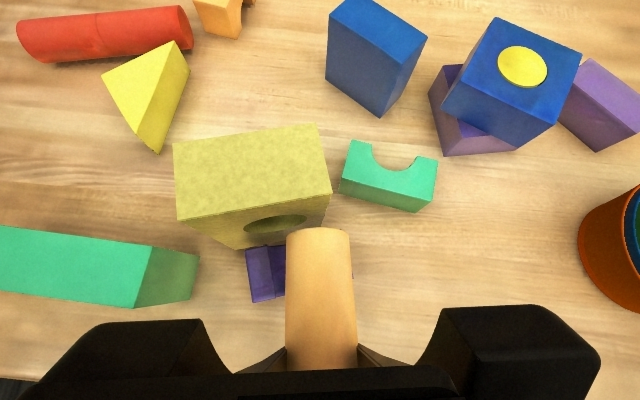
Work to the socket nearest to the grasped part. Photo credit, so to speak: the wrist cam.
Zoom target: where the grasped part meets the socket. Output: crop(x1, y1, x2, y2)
crop(170, 80, 470, 380)
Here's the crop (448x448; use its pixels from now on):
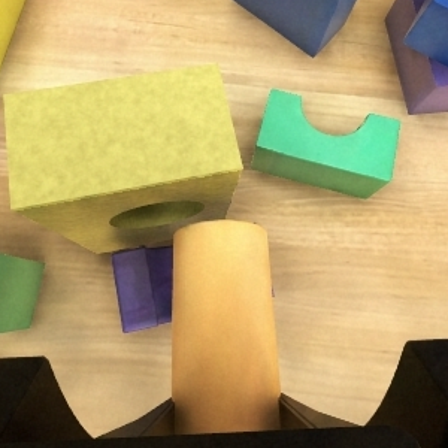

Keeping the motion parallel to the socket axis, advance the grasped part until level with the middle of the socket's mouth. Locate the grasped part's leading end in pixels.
[213, 201]

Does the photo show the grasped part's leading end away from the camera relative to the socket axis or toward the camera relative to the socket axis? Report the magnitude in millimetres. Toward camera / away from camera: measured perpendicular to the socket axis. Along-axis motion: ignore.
Can't tell exactly from this view: probably between 10.0 mm toward and 2.0 mm away. A closer look or another angle would help.

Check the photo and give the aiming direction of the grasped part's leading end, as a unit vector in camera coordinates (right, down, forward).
[-0.03, -0.91, 0.41]

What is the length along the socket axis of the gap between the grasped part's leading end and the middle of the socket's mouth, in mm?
14.3 mm

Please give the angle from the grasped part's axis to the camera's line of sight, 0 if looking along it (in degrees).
74°

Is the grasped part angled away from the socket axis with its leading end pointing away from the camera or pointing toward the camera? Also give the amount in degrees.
away, 7°

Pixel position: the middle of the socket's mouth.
[157, 215]

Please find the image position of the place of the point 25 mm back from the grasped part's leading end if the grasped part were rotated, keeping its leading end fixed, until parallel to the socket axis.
[232, 295]

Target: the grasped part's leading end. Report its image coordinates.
[219, 234]
